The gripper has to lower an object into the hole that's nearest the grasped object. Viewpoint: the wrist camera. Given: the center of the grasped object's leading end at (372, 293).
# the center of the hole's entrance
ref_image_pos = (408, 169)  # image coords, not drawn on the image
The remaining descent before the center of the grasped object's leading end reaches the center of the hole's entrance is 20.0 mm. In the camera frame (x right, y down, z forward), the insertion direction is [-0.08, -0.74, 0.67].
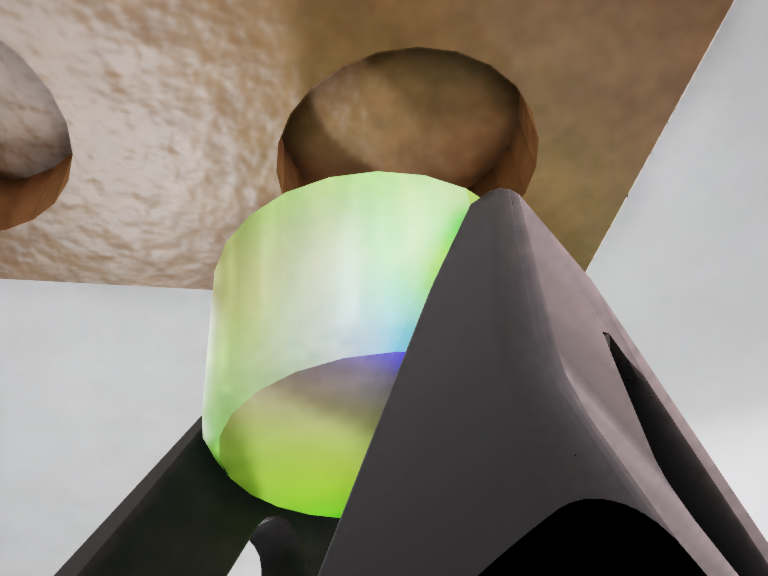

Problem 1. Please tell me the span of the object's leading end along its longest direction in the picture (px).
314 px

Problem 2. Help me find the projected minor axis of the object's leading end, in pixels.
207 px

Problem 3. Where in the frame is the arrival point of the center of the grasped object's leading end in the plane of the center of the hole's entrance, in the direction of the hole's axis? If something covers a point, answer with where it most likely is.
(360, 167)

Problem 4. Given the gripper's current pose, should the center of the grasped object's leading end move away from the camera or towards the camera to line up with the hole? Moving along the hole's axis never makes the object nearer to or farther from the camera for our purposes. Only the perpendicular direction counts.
Away

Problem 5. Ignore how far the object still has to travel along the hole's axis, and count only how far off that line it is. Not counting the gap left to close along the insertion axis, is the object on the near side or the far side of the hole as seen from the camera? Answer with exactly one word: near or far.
near

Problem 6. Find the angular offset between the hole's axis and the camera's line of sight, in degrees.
38°

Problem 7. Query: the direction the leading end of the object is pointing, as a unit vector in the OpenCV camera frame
[-0.08, -0.75, 0.66]

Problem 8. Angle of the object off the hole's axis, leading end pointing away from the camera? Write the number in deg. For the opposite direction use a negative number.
-1

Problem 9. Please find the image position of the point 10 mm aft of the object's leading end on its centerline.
(380, 378)

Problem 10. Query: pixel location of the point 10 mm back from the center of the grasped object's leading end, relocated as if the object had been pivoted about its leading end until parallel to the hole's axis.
(380, 377)
